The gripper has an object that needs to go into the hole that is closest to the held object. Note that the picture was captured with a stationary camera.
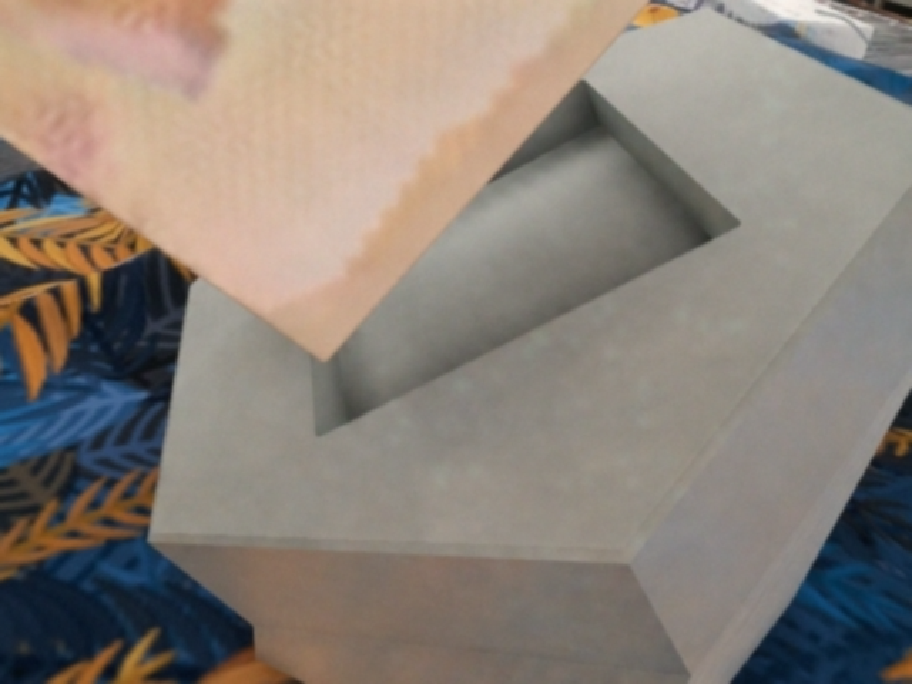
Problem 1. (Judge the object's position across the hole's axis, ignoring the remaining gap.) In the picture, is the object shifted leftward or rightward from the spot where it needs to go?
It's shifted rightward.

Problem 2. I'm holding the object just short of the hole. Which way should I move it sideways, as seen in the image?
Left.

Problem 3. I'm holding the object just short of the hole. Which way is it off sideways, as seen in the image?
Right.

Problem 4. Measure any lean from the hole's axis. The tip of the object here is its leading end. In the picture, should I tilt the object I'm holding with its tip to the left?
Yes

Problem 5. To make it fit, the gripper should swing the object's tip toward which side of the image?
Left

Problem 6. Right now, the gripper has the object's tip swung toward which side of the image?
Right

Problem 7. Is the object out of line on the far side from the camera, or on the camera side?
On the far side from the camera, 1.1 mm.
